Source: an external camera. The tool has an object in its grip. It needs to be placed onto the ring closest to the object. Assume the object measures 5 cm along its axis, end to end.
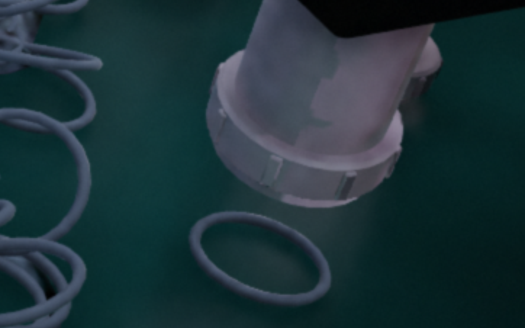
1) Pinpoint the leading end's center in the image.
(291, 152)
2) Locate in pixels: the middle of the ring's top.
(261, 253)
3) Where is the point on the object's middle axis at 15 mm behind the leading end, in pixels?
(320, 78)
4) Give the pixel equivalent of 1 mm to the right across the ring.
6.2
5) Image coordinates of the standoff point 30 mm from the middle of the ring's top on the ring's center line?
(325, 98)
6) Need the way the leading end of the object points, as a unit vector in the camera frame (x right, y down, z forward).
[-0.22, 0.70, 0.67]
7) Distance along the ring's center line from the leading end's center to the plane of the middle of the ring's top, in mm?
19.1 mm
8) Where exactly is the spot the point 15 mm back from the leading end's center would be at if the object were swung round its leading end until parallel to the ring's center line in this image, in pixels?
(323, 71)
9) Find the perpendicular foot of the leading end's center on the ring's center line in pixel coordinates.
(301, 156)
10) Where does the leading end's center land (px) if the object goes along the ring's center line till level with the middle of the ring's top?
(252, 249)
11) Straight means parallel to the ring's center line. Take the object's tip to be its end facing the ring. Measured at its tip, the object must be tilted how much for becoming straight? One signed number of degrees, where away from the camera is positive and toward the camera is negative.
-9°
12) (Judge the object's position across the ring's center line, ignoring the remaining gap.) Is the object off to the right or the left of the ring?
It's off to the left.
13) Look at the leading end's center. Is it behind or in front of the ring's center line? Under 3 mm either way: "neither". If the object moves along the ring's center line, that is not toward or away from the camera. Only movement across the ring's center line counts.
neither
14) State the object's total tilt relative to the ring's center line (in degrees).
9°
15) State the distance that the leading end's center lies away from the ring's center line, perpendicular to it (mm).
1.7 mm
